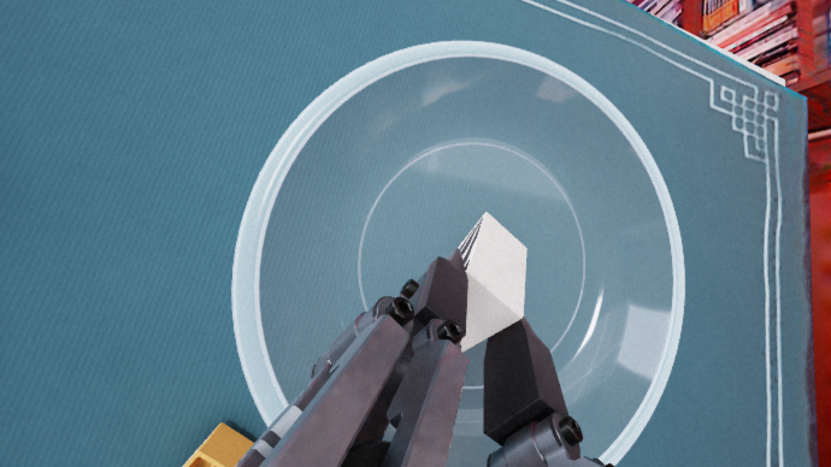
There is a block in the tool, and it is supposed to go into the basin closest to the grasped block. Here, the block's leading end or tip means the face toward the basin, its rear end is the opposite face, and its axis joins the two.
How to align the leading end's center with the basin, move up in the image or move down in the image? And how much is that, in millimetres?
13.2 mm up
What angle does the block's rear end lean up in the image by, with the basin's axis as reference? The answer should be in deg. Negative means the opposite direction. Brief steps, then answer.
Leading end at (467, 282)
30 mm back along its center line: (495, 294)
If it were straight, that would be at (495, 292)
The difference has a component of 2.1 px down in the image
At about 2.91 px/mm, that's 2.1 / 2.91 = 0.7 mm
Its rear end leans asin(0.7 / 30) = 1° that way, so its leading end points up in the image
Answer: -1
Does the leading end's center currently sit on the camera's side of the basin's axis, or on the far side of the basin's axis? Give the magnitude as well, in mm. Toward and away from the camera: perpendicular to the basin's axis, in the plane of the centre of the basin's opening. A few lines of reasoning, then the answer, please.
Leading end at (467, 282), basin at (512, 262)
Gap along the axis ≈ 3.0 mm
Pushed straight in, it lands at (465, 281)
Its miss has a component of 42.6 px towards the camera
Scale that way ≈ 1.96 px/mm
Offset = 42.6 / 1.96 = 21.7 mm
Answer: 21.7 mm to the camera's side
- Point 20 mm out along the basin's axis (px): (534, 264)
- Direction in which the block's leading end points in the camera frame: [-0.30, 0.10, 0.95]
